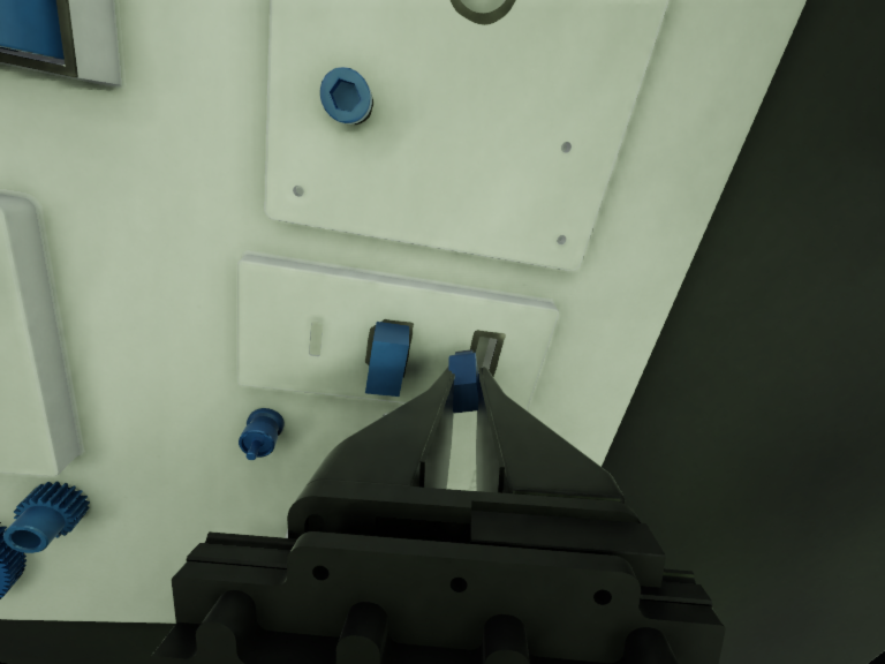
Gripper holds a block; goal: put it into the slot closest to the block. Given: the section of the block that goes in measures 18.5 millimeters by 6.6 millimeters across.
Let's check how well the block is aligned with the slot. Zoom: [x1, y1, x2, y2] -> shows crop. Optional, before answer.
[370, 310, 510, 450]
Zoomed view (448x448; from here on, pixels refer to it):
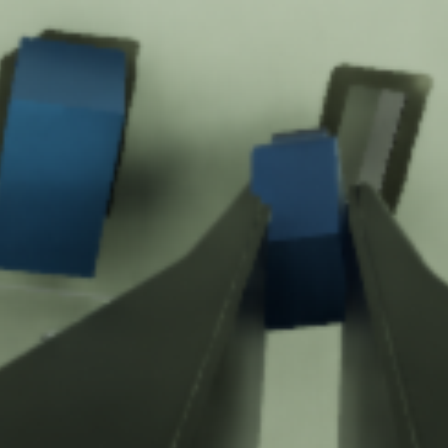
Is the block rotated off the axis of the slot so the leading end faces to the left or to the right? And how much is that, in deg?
Right, 6°
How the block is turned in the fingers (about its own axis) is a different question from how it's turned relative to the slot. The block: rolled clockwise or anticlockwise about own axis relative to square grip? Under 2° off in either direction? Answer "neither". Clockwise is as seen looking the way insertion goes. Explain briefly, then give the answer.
Across its leading end, its midline runs from (284, 207) to (338, 200)
Square in the fingers, that would run from (283, 202) to (338, 205)
So it's rolled about 11° anticlockwise
Answer: Anticlockwise
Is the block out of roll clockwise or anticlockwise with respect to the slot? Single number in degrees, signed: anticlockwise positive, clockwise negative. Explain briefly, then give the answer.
Across its leading end, its midline runs from (284, 207) to (338, 200)
Matched to the slot, that would run from (284, 197) to (337, 209)
So it's rolled about 20° anticlockwise
Answer: 20
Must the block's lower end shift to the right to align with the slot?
Yes
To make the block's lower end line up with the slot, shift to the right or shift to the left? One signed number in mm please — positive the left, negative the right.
-7.5
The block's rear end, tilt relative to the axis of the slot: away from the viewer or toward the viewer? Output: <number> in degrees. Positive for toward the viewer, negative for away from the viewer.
15
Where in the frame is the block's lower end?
(311, 203)
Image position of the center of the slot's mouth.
(360, 159)
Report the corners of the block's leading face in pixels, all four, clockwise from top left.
(272, 133), (326, 126), (348, 272), (295, 279)
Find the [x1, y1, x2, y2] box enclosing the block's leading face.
[272, 126, 348, 279]
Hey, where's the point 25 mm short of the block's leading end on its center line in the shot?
(302, 280)
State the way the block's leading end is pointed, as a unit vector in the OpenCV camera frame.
[0.09, -0.22, 0.97]
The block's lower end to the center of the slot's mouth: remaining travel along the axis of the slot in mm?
5.3 mm
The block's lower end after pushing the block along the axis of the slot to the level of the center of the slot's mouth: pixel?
(304, 181)
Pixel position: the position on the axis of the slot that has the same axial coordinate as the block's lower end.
(368, 180)
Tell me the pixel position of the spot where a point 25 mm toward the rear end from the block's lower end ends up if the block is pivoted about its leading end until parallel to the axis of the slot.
(346, 326)
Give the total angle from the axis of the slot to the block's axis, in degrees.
16°
